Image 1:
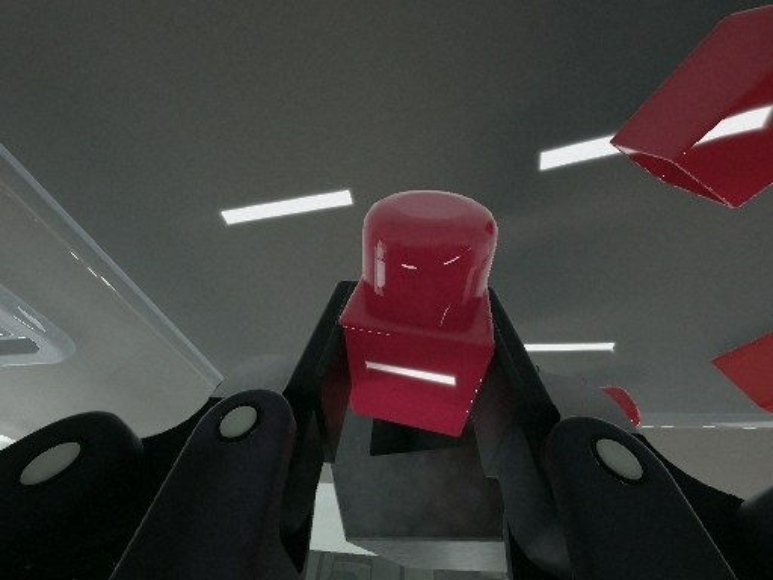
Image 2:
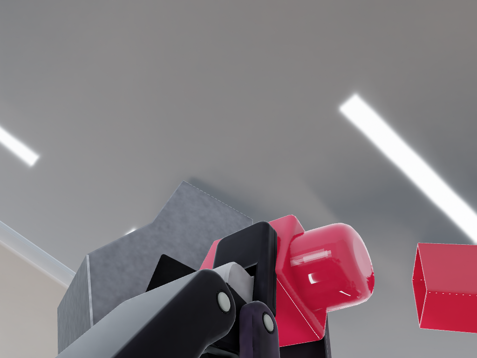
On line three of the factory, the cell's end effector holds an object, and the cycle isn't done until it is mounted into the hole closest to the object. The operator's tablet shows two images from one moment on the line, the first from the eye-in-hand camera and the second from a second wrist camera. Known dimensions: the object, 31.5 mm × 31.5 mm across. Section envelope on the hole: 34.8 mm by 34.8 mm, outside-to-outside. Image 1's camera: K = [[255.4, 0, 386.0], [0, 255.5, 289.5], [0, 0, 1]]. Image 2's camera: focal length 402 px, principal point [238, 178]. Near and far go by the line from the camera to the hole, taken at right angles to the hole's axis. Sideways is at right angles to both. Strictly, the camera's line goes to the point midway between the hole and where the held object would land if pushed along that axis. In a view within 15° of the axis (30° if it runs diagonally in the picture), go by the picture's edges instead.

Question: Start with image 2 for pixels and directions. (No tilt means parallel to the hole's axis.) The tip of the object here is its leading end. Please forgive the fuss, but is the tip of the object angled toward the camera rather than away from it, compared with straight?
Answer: Yes
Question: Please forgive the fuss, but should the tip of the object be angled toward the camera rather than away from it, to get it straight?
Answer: No
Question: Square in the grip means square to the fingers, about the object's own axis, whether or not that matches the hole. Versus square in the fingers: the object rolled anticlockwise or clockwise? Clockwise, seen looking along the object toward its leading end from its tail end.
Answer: Clockwise
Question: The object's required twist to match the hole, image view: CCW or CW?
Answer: CCW
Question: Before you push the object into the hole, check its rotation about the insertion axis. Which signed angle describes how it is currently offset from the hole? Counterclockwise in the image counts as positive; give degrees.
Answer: -9°
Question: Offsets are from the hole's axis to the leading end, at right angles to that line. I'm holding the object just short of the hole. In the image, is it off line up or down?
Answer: down
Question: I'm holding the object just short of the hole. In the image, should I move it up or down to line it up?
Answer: up
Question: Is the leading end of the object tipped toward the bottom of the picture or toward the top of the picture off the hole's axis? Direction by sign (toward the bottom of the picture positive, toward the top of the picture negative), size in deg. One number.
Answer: -22
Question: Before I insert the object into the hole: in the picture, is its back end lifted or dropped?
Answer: Dropped
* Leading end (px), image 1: [411, 376]
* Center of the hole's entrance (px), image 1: [413, 402]
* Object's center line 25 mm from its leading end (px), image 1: [417, 322]
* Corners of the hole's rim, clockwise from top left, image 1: [378, 373], [451, 357], [465, 446], [369, 456]
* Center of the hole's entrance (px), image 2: [185, 302]
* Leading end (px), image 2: [223, 295]
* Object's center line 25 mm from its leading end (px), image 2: [278, 280]
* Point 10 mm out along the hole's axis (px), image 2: [195, 292]
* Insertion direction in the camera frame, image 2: [-0.50, 0.61, 0.61]
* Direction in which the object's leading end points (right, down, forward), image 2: [-0.81, 0.35, 0.48]
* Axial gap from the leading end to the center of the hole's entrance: 22.3 mm
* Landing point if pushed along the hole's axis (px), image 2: [198, 318]
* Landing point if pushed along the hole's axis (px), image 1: [432, 409]
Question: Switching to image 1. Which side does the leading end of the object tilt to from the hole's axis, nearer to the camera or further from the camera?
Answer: Further
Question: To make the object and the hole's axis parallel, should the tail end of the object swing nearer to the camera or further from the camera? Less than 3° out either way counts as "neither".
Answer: Further
